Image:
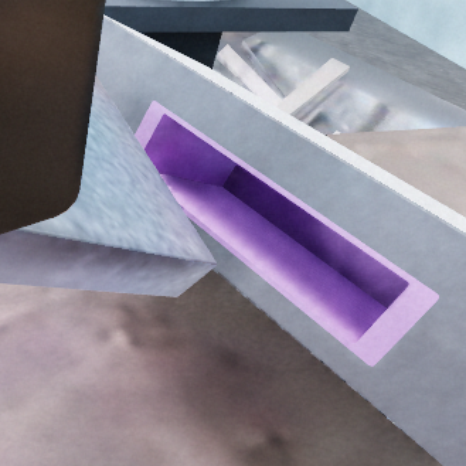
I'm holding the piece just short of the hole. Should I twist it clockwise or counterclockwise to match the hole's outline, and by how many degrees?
Counterclockwise, 15 degrees.
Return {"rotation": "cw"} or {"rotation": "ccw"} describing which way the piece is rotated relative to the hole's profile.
{"rotation": "cw"}
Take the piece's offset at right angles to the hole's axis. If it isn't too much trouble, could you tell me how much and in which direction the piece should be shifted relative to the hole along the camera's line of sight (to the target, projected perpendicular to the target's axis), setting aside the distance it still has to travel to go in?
16.9 mm toward the camera
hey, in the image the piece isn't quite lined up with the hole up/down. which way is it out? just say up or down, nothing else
up
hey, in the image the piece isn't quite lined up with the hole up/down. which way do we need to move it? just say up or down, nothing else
down
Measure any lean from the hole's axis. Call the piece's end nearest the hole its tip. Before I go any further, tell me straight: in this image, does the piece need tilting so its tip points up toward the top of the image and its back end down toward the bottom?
Yes
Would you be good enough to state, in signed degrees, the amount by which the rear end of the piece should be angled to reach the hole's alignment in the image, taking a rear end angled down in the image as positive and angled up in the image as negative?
+5°
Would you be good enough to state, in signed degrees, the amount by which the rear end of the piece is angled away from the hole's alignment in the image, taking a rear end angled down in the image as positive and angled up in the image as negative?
-5°
